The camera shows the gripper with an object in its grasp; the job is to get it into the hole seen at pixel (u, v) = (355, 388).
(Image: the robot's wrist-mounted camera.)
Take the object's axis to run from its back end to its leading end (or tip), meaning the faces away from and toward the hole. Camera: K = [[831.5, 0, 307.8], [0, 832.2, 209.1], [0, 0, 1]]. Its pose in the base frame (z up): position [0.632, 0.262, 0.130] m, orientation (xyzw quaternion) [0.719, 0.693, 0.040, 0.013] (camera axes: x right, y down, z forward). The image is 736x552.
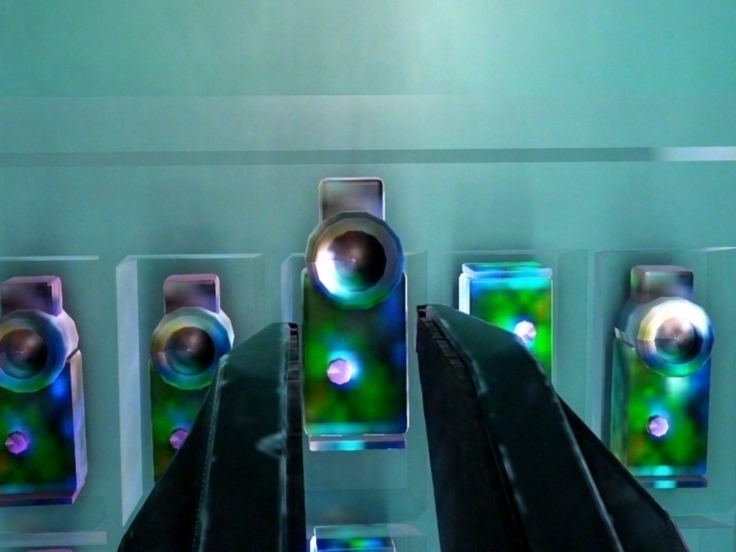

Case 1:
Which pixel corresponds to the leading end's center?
(351, 304)

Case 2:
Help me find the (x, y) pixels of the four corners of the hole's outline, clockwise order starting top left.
(280, 252), (427, 250), (427, 520), (283, 524)

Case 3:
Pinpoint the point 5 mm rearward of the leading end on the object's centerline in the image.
(353, 310)

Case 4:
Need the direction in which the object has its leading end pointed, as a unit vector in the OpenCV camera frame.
[-0.02, -0.03, 1.00]

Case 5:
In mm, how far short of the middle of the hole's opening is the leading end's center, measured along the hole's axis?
14 mm

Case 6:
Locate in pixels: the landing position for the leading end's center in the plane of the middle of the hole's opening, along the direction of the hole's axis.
(342, 287)

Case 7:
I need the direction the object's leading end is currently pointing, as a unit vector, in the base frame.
[0.05, 0.02, -1.00]

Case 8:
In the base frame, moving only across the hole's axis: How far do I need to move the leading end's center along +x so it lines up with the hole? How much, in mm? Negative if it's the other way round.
15

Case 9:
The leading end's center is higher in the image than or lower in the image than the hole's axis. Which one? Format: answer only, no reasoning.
Higher

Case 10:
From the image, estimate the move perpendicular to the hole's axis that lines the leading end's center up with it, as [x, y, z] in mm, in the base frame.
[15.3, 1.4, 0.0]

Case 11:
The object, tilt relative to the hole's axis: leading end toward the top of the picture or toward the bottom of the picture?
Down

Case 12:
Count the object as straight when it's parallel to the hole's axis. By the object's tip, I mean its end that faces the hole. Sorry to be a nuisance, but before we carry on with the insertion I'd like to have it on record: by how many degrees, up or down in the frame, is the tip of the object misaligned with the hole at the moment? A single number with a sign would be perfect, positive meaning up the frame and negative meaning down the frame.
-2.6°
